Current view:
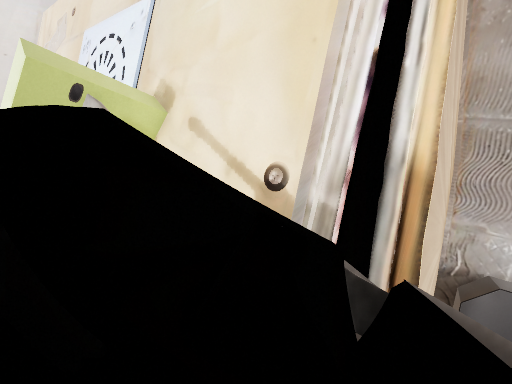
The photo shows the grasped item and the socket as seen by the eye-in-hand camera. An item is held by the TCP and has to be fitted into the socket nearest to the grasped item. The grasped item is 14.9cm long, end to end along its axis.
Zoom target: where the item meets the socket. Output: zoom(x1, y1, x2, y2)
zoom(30, 20, 130, 120)
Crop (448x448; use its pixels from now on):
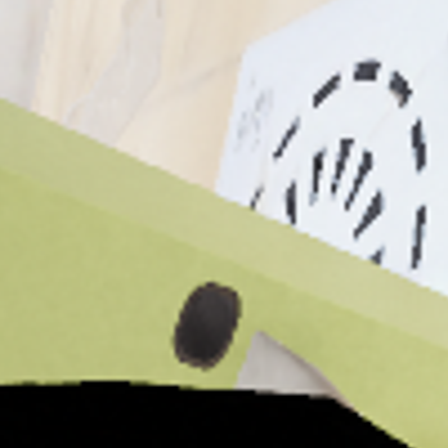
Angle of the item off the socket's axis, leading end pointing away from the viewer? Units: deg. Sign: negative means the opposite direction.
-4.5
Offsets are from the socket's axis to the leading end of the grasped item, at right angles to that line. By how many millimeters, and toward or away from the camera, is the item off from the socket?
6.4 mm toward the camera.
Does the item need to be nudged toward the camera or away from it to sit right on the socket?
Away from it
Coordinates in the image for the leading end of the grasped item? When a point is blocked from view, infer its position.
(249, 360)
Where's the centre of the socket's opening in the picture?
(206, 326)
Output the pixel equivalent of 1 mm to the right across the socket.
9.1
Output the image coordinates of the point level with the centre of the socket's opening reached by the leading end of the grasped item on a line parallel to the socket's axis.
(203, 271)
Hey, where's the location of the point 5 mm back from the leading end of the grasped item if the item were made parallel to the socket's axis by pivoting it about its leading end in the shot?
(259, 381)
